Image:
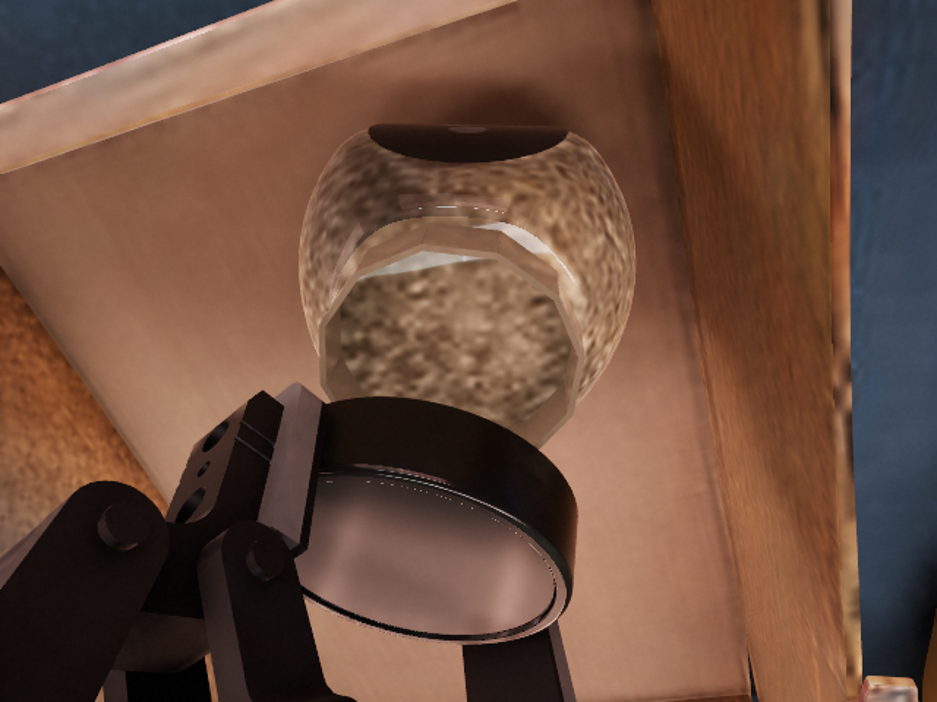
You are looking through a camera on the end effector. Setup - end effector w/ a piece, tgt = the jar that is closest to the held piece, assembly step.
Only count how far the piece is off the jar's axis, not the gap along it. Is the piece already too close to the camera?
No

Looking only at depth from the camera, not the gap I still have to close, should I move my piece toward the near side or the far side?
Toward the near side.

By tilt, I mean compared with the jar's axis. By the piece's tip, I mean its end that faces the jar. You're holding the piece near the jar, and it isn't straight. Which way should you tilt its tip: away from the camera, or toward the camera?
away

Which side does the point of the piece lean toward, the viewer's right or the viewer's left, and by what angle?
The viewer's right, 3°

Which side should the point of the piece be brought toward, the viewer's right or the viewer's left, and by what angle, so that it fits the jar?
The viewer's left, 3°

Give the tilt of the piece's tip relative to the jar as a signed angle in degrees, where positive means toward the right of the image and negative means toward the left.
+3°
